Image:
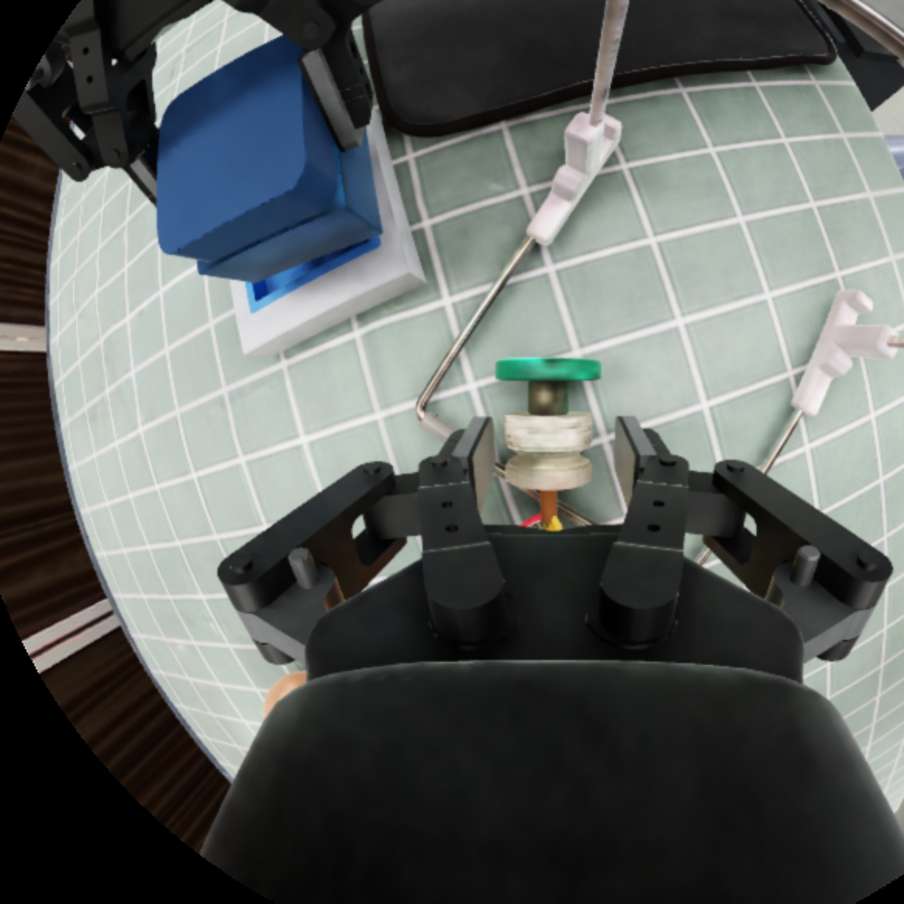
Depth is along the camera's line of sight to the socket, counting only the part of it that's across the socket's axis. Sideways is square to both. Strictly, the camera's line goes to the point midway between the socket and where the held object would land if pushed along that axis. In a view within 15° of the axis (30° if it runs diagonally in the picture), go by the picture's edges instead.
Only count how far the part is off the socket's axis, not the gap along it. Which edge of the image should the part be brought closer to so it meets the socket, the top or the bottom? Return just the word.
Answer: bottom

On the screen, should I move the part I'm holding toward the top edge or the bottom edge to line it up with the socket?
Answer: bottom

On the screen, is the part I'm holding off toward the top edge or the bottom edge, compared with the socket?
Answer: top

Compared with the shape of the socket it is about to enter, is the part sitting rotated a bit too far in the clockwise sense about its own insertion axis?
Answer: Yes

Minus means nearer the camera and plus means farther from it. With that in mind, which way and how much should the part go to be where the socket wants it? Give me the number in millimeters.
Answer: +10 mm

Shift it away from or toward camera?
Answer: Away

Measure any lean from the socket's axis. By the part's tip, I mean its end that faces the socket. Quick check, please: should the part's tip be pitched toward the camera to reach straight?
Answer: Yes

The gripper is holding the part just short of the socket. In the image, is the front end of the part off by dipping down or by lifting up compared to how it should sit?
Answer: up

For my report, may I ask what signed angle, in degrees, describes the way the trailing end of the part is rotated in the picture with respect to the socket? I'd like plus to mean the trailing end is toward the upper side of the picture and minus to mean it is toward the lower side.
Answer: -2°
